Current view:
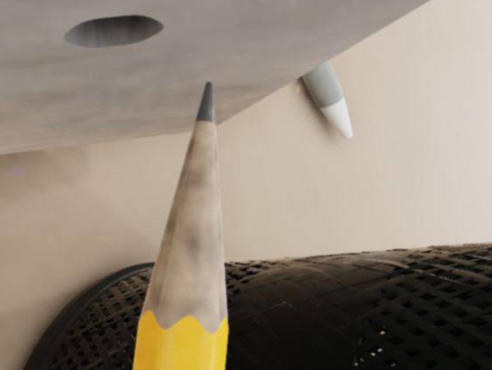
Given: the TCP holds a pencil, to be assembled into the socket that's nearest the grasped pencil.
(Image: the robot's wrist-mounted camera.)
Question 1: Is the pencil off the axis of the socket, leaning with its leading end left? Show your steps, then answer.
Leading end at x=209, y=81
20 mm back along its center line: x=184, y=318
If it were straight, that would be at x=246, y=314
The difference has a component of 62.7 px left
At about 12.22 px/mm, that's 62.7 / 12.22 = 5.1 mm
Its back end leans asin(5.1 / 20) = 15° that way, so its leading end points right
Final answer: No

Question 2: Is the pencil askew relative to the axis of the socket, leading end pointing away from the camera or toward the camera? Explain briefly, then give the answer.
If it were straight, the pencil would be seen about 78° from end-on
It's seen about 73° from end-on
Its back end leans 78 - 73 = 5° toward the camera, so its leading end points away from the camera
Final answer: Away

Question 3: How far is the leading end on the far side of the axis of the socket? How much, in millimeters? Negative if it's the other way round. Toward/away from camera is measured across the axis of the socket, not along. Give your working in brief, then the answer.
Leading end at x=209, y=81, socket at x=114, y=32
Gap along the axis ≈ 3.6 mm
Pushed straight in, it lands at x=203, y=42
Its miss has a component of 22.2 px away from the camera
Scale that way ≈ 3.4 px/mm
Offset = 22.2 / 3.4 = 6.5 mm
Final answer: +6.5

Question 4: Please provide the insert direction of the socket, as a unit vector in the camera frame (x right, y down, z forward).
[-0.15, -0.98, 0.14]

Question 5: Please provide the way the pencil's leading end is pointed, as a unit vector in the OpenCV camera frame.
[0.10, -0.97, 0.23]
